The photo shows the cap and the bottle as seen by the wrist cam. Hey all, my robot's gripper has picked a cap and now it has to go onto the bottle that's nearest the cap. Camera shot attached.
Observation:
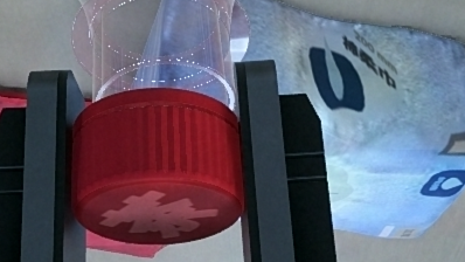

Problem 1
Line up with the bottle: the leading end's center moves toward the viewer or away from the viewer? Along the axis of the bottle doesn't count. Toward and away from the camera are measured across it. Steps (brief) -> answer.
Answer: Leading end at [156, 131], bottle at [164, 106]
Gap along the axis ≈ 2.3 mm
Pushed straight on, it lands at [156, 121]
Its miss has a component of 14.6 px away from the viewer
Scale that way ≈ 3.41 px/mm
Offset = 14.6 / 3.41 = 4.3 mm
Answer: Toward
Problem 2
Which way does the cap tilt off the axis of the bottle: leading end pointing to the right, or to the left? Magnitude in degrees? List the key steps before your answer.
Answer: Leading end at [156, 131]
10 mm back along its center line: [157, 183]
If it were straight, that would be at [158, 180]
The difference has a component of 1.3 px to the left
At about 5.92 px/mm, that's 1.3 / 5.92 = 0.2 mm
Its back end leans asin(0.2 / 10) = 1° that way, so its leading end points to the right
Answer: 1° right
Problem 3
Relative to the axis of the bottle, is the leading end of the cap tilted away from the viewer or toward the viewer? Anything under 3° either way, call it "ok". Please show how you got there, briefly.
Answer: If it were straight, the cap would be seen about 55° from end-on
It's seen about 61° from end-on
Its back end leans 61 - 55 = 6° away from the viewer, so its leading end points toward the viewer
Answer: Toward
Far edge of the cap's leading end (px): [159, 169]
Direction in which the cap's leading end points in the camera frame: [-0.03, -0.88, 0.47]
